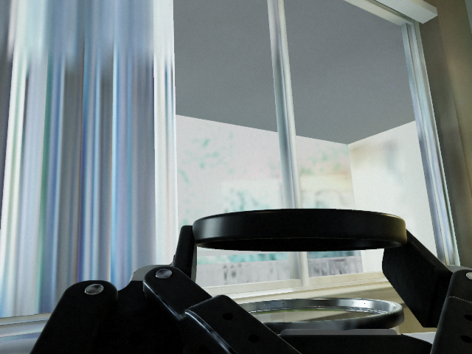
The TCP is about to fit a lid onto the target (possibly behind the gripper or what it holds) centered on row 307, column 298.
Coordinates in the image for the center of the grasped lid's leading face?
(295, 246)
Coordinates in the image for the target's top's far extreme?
(297, 298)
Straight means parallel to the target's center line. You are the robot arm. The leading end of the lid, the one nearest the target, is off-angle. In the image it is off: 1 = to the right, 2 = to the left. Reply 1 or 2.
2
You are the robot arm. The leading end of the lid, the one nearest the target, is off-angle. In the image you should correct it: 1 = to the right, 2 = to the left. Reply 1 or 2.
1
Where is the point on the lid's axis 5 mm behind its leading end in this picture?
(295, 233)
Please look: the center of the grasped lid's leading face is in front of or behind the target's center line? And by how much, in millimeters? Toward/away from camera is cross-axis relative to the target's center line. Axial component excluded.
Unclear from this view: probably between 7.0 mm in front and 7.0 mm behind. I'd look again from closer, or from another side.
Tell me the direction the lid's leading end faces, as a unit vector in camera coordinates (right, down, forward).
[-0.01, 0.97, -0.24]
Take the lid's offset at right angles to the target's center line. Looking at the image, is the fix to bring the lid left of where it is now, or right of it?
The fix is to bring it left.
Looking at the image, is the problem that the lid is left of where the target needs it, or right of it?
It's right of it.
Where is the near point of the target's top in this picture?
(299, 322)
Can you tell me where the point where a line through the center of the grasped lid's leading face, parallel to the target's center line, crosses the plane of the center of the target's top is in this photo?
(300, 308)
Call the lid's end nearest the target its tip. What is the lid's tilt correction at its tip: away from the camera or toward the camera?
The tip needs 2° away from the camera.
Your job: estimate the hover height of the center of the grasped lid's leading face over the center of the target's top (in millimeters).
23.4 mm
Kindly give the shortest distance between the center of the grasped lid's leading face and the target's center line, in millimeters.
3.3 mm
